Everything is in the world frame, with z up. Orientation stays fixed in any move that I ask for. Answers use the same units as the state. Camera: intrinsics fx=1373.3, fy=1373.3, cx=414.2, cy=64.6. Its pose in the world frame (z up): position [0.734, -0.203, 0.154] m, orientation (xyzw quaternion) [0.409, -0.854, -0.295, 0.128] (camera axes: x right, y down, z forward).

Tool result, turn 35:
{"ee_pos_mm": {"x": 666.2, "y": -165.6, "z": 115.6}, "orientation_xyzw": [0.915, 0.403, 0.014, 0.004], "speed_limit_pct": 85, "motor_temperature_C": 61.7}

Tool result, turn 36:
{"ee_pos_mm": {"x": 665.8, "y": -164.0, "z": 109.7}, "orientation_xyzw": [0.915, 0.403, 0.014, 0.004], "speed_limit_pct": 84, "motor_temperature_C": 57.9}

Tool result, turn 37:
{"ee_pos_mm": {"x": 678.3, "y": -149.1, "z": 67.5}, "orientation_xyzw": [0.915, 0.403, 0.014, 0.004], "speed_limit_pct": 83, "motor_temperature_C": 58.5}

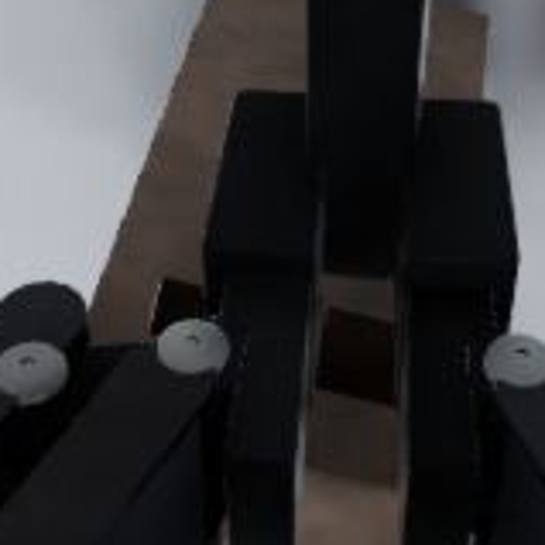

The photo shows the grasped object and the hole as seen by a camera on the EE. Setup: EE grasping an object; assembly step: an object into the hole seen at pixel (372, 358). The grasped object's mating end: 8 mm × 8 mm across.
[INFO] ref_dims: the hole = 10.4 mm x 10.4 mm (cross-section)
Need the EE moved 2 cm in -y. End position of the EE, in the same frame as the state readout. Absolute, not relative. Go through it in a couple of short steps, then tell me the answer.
Now at {"x": 678.3, "y": -149.1, "z": 67.5}
Move by {"x": 0.0, "y": -20.0, "z": 0.0}
x: 678.3 + 0.0 = 678.3
y: -149.1 - 20.0 = -169.1
z: 67.5 + 0.0 = 67.5
Answer: {"x": 678.3, "y": -169.1, "z": 67.5}
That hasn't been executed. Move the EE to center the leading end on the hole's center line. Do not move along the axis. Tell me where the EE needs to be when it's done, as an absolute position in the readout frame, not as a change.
{"x": 673.8, "y": -152.4, "z": 61.9}
